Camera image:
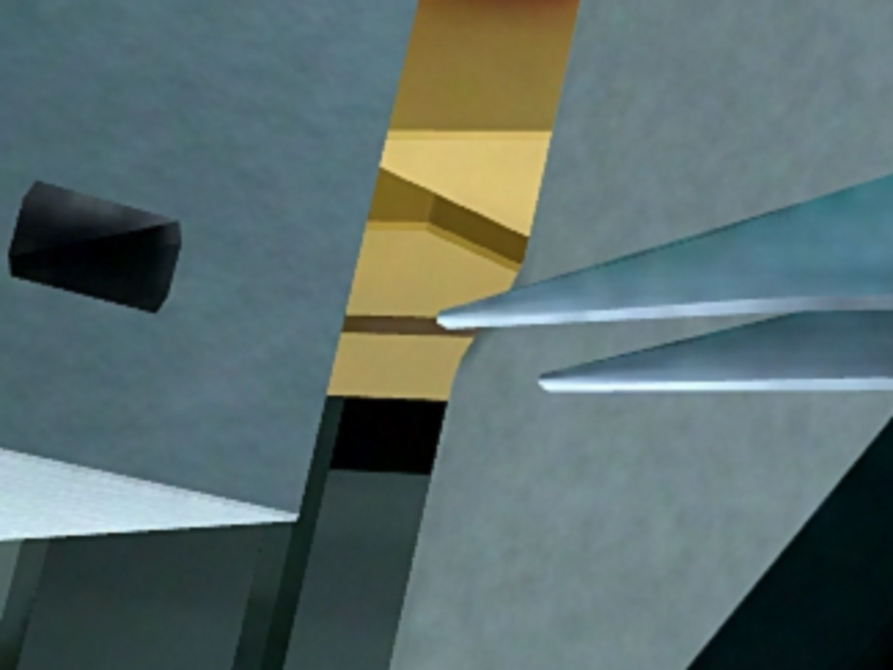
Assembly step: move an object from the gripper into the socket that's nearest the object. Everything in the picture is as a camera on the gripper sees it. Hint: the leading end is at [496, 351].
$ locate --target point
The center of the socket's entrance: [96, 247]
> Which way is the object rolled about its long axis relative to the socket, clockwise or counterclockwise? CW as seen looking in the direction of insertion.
Clockwise

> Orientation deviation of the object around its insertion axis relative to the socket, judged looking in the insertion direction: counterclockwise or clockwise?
clockwise

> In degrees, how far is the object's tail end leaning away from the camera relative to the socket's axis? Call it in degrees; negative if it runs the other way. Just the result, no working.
0

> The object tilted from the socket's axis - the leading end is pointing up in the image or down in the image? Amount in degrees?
Down, 1 degree
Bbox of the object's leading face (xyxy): [432, 305, 559, 395]
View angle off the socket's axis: 25 degrees
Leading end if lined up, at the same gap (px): [469, 171]
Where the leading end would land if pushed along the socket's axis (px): [118, 400]
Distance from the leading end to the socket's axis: 7.4 mm
